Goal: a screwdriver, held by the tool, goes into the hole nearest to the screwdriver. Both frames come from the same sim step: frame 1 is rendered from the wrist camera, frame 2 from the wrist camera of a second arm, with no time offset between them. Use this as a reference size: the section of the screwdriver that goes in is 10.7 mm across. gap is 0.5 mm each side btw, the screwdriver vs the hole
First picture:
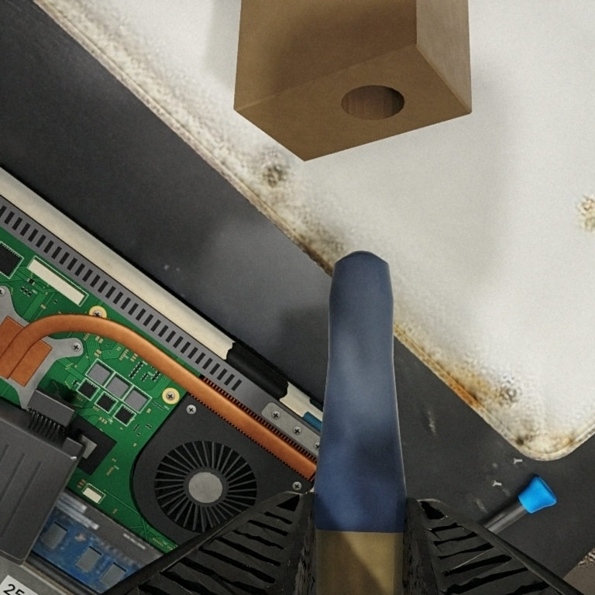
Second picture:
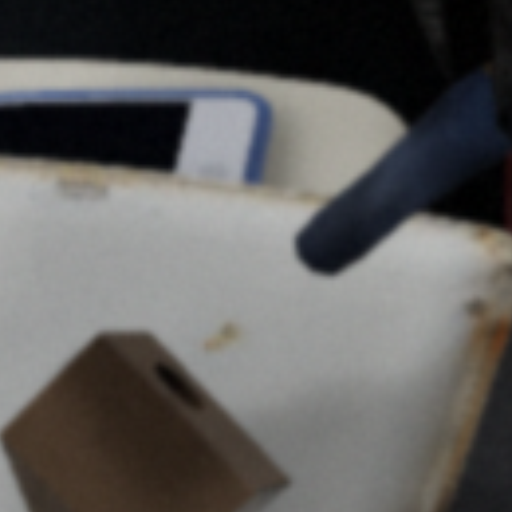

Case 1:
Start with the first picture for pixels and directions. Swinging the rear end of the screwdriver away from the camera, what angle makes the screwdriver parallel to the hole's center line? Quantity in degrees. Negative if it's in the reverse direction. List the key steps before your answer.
If it were straight, the screwdriver would be seen about 70° from end-on
It's seen about 70° from end-on
Its rear end leans 70 - 70 = 0°
So: 0
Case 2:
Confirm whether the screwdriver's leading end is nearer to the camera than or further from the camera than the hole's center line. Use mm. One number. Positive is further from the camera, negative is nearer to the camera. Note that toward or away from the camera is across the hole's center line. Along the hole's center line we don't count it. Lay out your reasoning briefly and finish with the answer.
The first picture: leading end at [361, 254], hole at [372, 103]
The second picture: leading end at [305, 264], hole at [179, 386]
Let g be the gap along the axis, d the offset away from the first picture's camera, and s the offset to the right in the first picture
s ≈ -1.7 mm
In the first picture it looks 24.6 mm out along the axis: 0.85 g + 0.53 d = 24.6
In the second picture it looks -1.3 mm across the axis (right is positive): 0.65 d - 0.76 s = -1.3
Solving: g = 31.4 mm, d = -4.0 mm
So: -4.0
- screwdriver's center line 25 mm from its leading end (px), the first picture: [360, 403]
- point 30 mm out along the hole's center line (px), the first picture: [371, 254]
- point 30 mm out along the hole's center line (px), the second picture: [307, 272]
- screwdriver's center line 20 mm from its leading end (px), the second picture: [396, 187]
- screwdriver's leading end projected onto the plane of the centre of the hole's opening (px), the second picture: [170, 385]
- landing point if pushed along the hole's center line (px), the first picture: [363, 91]
